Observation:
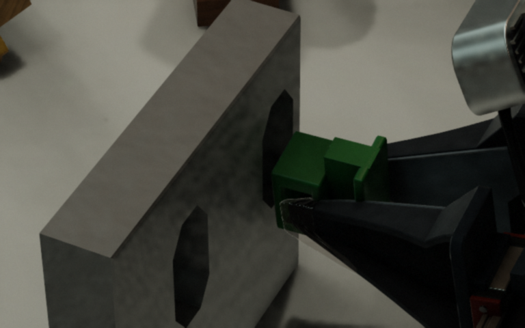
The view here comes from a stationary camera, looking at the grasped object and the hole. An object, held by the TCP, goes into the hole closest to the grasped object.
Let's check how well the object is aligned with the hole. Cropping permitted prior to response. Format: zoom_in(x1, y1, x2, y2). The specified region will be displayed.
zoom_in(150, 10, 460, 320)
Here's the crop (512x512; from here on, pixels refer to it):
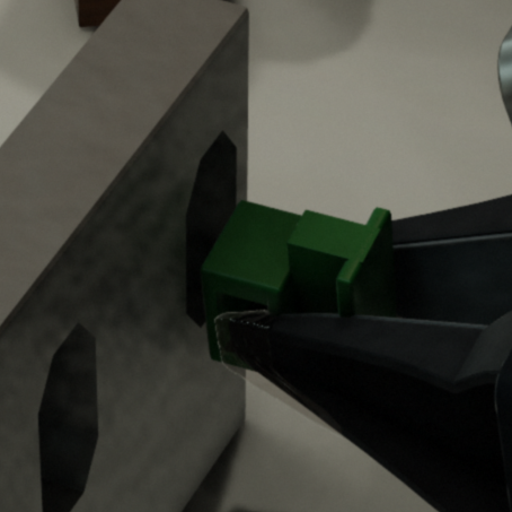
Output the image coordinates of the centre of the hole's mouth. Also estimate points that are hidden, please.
[211, 230]
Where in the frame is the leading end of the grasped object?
[223, 279]
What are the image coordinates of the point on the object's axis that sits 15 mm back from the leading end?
[290, 297]
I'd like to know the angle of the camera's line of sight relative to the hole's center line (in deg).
71
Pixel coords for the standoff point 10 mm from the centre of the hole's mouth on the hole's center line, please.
[255, 244]
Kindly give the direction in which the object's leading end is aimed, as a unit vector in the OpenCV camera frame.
[-0.91, -0.24, 0.33]
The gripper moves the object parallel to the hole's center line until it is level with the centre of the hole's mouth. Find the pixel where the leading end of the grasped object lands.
[204, 273]
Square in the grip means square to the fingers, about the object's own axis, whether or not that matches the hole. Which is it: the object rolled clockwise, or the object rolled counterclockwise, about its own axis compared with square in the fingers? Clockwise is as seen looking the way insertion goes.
Counterclockwise
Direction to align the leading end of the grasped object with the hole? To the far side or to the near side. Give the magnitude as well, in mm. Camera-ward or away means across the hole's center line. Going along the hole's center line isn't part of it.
4.1 mm to the near side
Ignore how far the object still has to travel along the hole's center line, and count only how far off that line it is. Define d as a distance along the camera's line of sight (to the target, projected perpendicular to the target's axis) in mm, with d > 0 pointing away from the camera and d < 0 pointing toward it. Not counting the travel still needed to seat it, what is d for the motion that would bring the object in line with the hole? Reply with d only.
-4.1
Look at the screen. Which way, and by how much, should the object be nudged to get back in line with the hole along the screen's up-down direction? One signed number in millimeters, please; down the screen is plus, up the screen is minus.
-8.7 mm
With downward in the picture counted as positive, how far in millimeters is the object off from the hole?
+8.7 mm
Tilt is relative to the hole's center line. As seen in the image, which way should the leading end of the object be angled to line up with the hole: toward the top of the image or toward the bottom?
top
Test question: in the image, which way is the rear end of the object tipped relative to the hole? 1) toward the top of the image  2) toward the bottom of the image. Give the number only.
1
